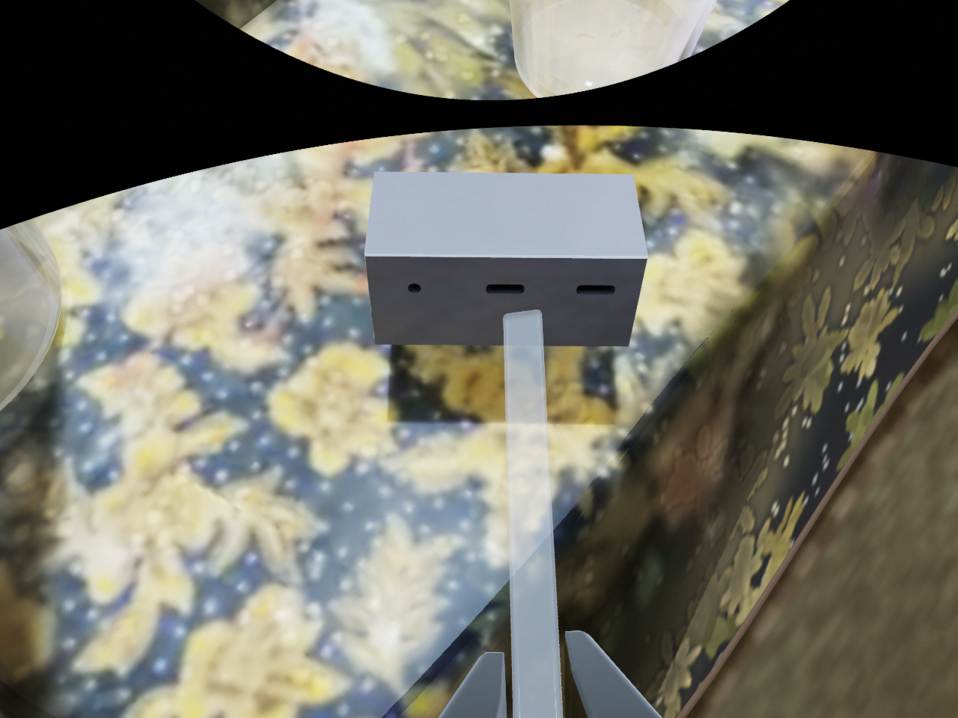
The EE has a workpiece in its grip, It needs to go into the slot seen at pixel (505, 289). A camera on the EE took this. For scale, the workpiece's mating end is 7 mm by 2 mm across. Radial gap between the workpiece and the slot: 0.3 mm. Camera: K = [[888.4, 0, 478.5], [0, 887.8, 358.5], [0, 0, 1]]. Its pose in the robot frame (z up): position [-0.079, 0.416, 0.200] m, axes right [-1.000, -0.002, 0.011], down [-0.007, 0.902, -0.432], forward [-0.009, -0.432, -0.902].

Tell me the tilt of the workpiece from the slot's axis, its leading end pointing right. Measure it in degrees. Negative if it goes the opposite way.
0

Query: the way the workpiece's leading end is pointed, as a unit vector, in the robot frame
[0.01, -0.99, -0.11]

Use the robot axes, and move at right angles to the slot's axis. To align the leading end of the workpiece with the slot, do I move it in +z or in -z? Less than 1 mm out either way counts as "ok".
-z

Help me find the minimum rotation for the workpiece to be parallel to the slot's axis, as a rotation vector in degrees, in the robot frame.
[8, 0, 0]

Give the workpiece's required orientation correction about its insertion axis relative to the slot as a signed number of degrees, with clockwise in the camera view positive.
14°

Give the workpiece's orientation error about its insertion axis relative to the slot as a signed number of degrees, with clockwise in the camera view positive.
-14°

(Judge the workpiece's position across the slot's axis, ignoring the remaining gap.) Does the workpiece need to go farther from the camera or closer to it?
Farther from the camera, by 8.1 mm.

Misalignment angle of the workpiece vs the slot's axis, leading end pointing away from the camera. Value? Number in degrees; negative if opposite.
-8

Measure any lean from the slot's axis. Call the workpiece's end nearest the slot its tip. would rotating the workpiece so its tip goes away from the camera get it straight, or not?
yes

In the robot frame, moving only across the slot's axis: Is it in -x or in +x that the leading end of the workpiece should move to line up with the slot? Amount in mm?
+x, 2.5 mm

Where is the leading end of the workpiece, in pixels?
(522, 313)

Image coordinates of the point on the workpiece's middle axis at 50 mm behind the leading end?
(533, 584)

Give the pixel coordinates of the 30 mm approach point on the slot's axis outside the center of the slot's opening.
(508, 409)

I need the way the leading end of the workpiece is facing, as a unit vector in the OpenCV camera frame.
[-0.01, -0.85, 0.53]

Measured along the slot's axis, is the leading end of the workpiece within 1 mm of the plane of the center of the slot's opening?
No

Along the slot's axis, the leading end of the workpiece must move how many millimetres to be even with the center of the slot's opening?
14.3 mm

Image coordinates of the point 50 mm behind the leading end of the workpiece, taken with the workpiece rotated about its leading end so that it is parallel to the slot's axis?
(533, 564)

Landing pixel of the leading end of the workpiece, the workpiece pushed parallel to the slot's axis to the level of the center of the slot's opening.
(519, 258)

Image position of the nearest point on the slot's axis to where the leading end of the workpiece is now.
(506, 343)
